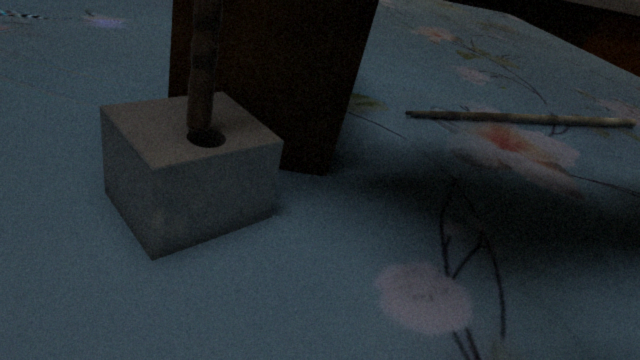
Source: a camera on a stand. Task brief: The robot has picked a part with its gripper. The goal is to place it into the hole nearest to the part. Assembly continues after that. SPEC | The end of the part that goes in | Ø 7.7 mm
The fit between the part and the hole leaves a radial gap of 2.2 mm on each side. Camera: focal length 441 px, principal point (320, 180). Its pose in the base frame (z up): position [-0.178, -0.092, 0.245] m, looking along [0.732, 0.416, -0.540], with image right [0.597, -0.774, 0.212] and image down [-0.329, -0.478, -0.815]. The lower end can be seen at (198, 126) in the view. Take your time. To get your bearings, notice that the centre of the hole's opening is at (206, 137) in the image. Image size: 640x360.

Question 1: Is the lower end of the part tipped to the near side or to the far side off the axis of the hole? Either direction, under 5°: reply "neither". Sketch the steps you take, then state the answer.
If it were straight, the part would be seen about 61° from end-on
It's seen about 61° from end-on
Its top leans 61 - 61 = 0°
=> neither
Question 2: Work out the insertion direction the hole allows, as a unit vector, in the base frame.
[0.00, 0.00, -1.00]
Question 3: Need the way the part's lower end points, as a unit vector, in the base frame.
[0.00, 0.01, -1.00]
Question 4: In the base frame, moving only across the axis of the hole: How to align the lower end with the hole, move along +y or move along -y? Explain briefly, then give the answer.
Move right ≈ 2.8 mm, along [0.74, -0.67, 0.00]
Move to the far side ≈ -2.3 mm, along [0.67, 0.74, 0.00]
y: 2.8 × -0.67 + -2.3 × 0.74 = -3.6 mm
=> -y
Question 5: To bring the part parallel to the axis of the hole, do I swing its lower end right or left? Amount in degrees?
0°
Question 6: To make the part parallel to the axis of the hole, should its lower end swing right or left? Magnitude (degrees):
0°
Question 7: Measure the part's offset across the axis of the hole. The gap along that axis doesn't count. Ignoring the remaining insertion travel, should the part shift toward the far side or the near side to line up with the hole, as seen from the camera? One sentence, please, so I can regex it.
It should shift toward the near side.
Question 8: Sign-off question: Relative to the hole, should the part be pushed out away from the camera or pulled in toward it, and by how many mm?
In toward the camera, 2.3 mm
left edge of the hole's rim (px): (186, 135)
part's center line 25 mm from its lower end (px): (204, 50)
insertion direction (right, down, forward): [-0.21, 0.81, 0.54]
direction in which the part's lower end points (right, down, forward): [-0.22, 0.81, 0.54]
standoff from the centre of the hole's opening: 2.4 mm
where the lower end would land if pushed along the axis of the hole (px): (197, 133)
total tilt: 1°
